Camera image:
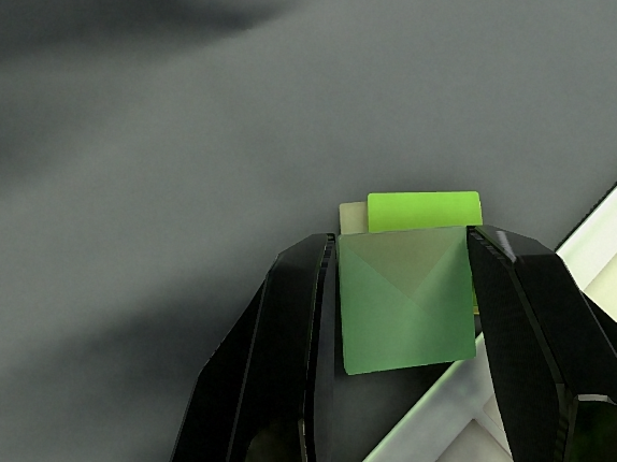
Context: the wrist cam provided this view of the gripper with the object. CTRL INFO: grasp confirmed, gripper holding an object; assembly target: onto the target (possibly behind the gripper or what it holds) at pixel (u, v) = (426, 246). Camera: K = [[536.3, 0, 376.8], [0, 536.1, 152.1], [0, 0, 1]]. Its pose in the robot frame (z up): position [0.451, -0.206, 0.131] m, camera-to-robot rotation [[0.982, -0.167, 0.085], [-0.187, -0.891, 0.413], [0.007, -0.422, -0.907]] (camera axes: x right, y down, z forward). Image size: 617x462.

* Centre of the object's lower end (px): (405, 295)
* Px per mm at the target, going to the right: 4.4
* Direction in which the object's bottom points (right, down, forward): [-0.20, 0.05, 0.98]
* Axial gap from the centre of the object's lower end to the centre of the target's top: 8.8 mm
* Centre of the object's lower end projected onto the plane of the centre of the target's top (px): (403, 302)
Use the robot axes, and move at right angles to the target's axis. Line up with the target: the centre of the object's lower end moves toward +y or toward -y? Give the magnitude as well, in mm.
11.2 mm +y
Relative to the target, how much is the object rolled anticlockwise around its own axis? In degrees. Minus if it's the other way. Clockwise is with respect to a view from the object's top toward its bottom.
+4
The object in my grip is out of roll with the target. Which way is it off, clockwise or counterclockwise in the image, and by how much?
Counterclockwise, by 4°.
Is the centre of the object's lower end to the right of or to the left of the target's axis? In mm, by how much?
5.6 mm left
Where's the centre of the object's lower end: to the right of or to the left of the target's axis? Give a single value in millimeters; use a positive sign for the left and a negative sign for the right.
+5.6
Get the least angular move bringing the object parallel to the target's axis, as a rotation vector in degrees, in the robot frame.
[-23, -7, 0]
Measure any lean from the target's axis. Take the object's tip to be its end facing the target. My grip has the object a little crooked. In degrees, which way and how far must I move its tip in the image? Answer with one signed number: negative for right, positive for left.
-11°
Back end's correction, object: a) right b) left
b
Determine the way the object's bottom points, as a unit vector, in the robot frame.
[-0.12, 0.39, -0.91]
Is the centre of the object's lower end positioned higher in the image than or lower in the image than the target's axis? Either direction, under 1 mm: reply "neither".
Lower
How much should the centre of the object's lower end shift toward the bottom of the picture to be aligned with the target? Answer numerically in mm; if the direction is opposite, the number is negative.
-12.5
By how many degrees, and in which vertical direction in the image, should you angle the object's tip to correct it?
21° down
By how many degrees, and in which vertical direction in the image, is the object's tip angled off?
21° up
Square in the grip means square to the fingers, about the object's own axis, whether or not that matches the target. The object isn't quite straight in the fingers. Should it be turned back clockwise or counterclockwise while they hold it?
It should be turned back clockwise, 3 degrees.
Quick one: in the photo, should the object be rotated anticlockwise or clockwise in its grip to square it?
It should be rotated clockwise in its grip.
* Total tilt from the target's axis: 24 degrees
